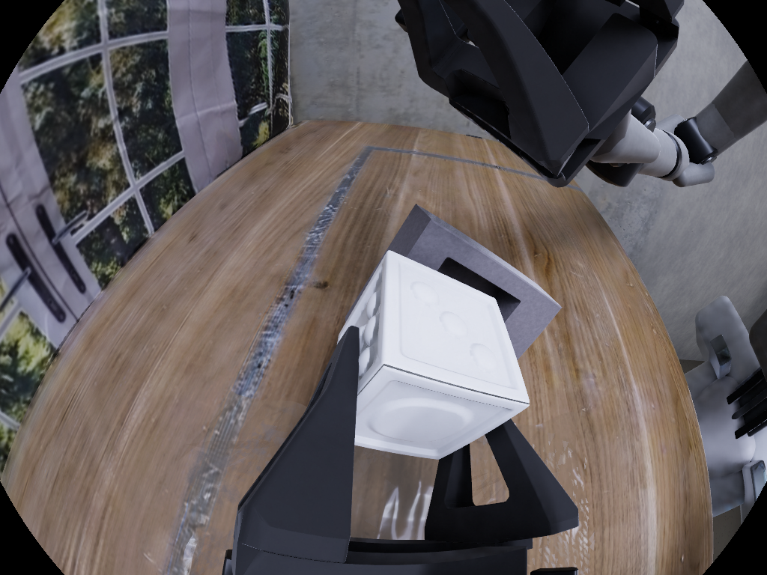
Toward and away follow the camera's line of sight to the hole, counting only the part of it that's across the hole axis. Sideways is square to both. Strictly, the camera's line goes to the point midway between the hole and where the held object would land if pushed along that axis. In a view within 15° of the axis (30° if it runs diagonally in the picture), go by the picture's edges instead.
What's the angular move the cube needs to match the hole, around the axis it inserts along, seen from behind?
5 degrees clockwise
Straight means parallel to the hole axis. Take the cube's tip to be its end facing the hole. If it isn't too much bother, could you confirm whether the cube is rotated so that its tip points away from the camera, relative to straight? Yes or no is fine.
No
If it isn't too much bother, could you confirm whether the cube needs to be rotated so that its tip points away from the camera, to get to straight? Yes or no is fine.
Yes
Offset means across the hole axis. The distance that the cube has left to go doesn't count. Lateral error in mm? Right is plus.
-17.3 mm
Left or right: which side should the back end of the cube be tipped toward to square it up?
Right
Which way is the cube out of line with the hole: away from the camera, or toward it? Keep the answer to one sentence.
It is out of line toward the camera.
